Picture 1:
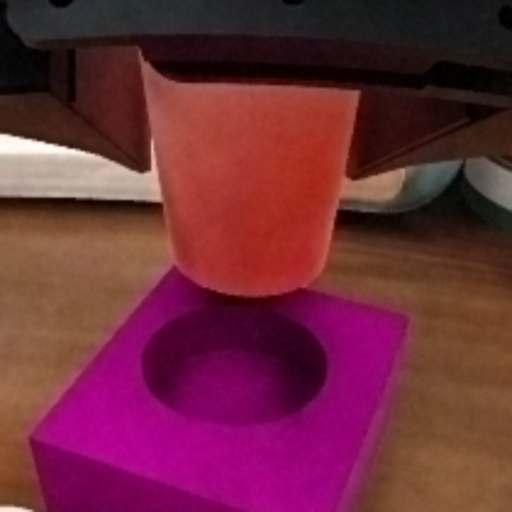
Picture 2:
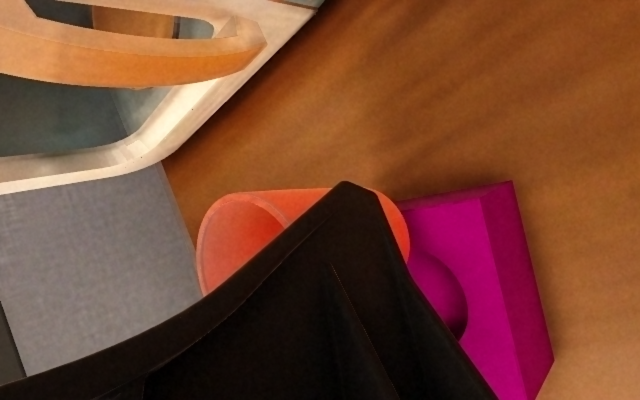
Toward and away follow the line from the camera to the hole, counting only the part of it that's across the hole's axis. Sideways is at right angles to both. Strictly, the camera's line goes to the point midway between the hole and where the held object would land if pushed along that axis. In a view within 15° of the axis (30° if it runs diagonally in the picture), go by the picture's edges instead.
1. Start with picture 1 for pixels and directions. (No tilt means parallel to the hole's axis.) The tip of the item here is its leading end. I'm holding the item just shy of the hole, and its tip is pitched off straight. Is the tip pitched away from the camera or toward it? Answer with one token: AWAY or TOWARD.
TOWARD
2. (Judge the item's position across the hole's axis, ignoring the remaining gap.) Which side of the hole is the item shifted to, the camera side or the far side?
The far side, 26 mm.
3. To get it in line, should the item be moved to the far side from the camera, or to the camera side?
To the camera side, 26 mm.
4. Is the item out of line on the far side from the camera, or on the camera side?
On the far side from the camera, 26 mm.
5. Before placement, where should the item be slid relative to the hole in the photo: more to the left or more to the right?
It should be slid more to the left.
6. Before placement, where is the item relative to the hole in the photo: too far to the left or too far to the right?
It's too far to the right.
